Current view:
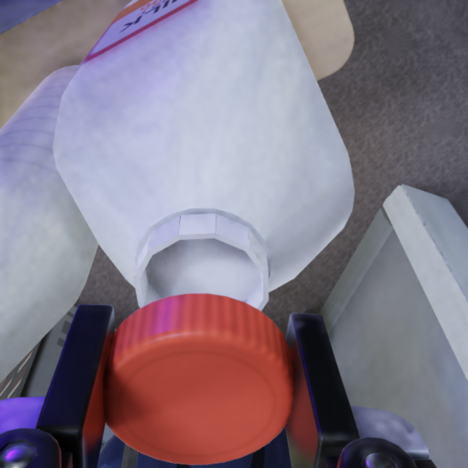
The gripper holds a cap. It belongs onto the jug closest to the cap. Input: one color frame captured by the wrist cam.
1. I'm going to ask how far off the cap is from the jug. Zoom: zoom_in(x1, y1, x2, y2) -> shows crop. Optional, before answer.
zoom_in(50, 188, 330, 468)
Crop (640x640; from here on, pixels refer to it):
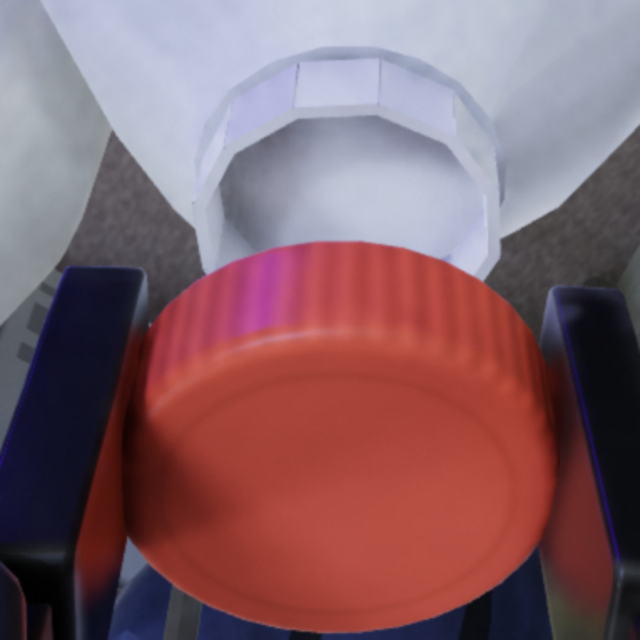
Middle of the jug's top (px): (347, 232)
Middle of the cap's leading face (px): (340, 393)
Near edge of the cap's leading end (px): (348, 231)
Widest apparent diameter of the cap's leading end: 414 px
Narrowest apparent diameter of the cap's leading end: 296 px
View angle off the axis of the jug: 39 degrees
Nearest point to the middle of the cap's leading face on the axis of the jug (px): (340, 379)
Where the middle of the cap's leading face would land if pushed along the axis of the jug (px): (347, 245)

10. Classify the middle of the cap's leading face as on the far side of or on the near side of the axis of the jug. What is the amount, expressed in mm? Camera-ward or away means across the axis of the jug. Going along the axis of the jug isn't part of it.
1.9 mm to the far side

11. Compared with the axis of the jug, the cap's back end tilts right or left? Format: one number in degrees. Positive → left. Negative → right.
-1

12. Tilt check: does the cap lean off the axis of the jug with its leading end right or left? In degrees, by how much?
1 degree left

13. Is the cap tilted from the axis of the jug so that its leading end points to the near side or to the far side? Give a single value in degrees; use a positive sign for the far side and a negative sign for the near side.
0
